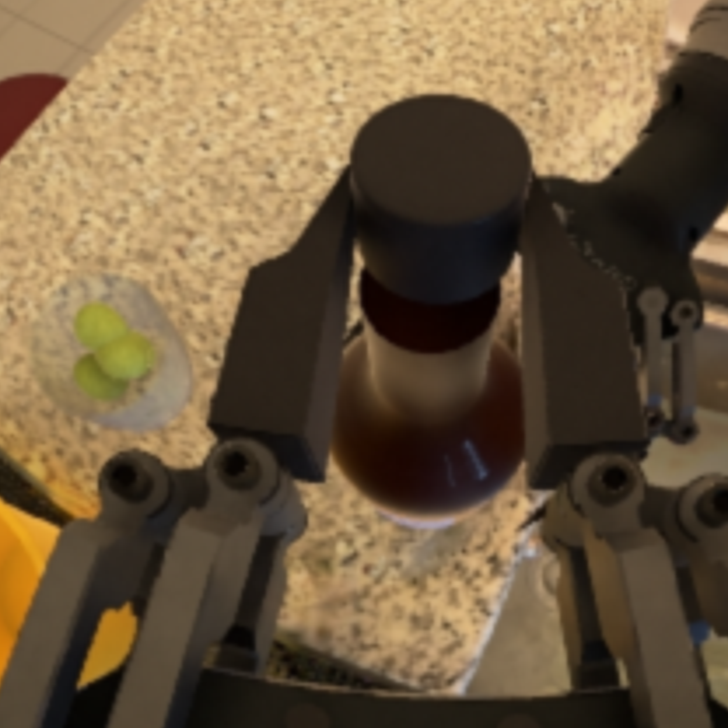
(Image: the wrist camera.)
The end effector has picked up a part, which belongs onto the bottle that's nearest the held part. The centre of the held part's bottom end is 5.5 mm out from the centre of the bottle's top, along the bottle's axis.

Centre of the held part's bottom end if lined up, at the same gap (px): [430, 273]
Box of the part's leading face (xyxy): [357, 176, 517, 303]
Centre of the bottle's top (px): [430, 285]
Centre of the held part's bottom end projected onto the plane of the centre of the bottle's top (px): [437, 248]
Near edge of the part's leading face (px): [436, 303]
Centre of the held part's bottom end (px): [437, 235]
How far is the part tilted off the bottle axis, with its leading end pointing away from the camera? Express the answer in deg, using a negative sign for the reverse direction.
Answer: -9
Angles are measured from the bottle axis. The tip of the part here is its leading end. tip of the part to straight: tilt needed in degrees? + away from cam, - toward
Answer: +9°
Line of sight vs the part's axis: 36°
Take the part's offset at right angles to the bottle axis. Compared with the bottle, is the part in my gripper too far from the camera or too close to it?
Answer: It's too far from the camera.
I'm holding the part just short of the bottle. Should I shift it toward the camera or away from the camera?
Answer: I should shift it toward the camera.
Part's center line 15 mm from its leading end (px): [439, 185]
